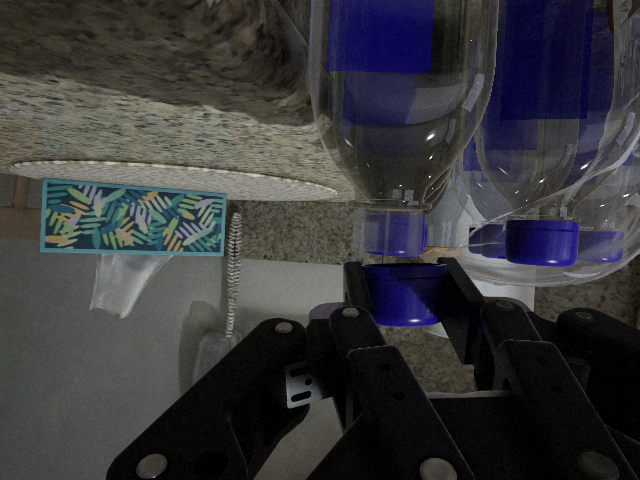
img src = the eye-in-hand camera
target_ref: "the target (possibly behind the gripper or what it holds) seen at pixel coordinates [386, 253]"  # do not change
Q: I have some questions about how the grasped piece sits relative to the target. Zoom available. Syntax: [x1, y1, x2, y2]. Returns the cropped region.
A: [300, 180, 480, 360]
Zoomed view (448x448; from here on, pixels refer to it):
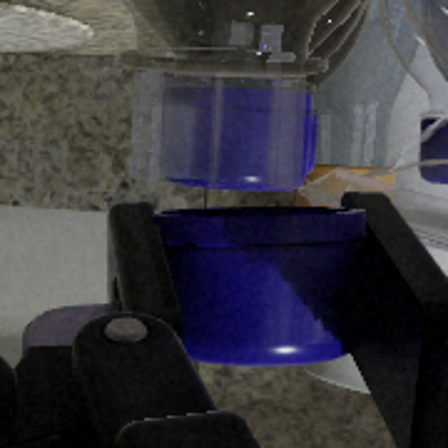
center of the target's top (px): (214, 182)
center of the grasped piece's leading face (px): (254, 211)
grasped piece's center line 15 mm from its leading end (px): (257, 316)
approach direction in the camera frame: [0.05, -1.00, -0.01]
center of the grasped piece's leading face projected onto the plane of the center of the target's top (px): (256, 186)

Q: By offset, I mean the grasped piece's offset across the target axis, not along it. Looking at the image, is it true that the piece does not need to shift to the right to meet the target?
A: Yes

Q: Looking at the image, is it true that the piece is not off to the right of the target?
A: No

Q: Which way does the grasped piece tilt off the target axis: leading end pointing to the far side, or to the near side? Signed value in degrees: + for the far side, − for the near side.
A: 1

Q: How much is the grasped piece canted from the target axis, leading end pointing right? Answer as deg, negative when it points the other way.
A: -4

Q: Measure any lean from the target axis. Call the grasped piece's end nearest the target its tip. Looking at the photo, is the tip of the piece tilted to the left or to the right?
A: To the left.
